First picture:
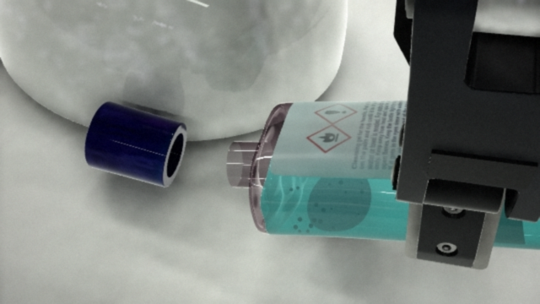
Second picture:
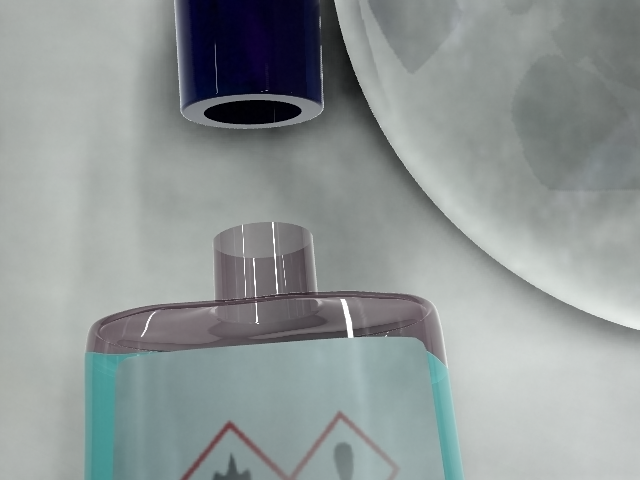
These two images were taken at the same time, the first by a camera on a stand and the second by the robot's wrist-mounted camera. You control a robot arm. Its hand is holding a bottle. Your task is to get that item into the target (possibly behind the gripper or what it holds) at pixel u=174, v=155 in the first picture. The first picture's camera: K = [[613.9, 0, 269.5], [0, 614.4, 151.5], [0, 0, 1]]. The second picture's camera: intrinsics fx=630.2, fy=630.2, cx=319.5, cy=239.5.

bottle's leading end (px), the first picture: (234, 164)
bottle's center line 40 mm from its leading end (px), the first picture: (357, 167)
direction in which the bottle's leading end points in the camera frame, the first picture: [-0.95, -0.02, 0.30]
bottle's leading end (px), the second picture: (262, 241)
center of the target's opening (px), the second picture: (253, 112)
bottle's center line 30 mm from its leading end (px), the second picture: (276, 450)
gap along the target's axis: 20.4 mm
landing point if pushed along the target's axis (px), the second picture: (254, 107)
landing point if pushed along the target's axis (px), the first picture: (175, 148)
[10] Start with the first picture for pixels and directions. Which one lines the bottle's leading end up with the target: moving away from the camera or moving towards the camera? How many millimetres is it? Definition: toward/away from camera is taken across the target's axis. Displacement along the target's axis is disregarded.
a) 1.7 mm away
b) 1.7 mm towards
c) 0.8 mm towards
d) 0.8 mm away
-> a
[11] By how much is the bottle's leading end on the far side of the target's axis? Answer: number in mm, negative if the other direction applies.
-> -1.7
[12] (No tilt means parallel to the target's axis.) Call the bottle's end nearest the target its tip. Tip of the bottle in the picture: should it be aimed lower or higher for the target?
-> higher
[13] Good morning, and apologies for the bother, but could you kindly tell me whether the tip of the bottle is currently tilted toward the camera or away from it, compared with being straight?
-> Away
